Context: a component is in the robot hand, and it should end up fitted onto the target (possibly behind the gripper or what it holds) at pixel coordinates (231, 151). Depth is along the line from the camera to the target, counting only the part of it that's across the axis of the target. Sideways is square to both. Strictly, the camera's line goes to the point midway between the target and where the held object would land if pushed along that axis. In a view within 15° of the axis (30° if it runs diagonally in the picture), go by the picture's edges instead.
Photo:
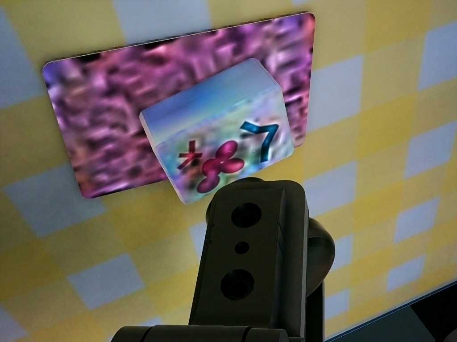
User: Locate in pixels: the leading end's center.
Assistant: (238, 205)
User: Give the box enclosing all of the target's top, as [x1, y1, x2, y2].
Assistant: [152, 86, 298, 209]
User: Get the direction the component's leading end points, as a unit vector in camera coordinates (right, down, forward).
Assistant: [-0.43, -0.60, 0.68]
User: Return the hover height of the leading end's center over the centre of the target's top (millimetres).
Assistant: 21.0 mm
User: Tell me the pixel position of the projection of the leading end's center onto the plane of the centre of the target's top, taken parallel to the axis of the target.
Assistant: (213, 159)
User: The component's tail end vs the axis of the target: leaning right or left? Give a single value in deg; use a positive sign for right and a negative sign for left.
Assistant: 4
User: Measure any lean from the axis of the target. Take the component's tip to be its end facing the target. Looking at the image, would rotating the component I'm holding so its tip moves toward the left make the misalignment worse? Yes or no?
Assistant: Yes
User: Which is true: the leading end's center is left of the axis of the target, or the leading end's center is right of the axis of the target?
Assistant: left
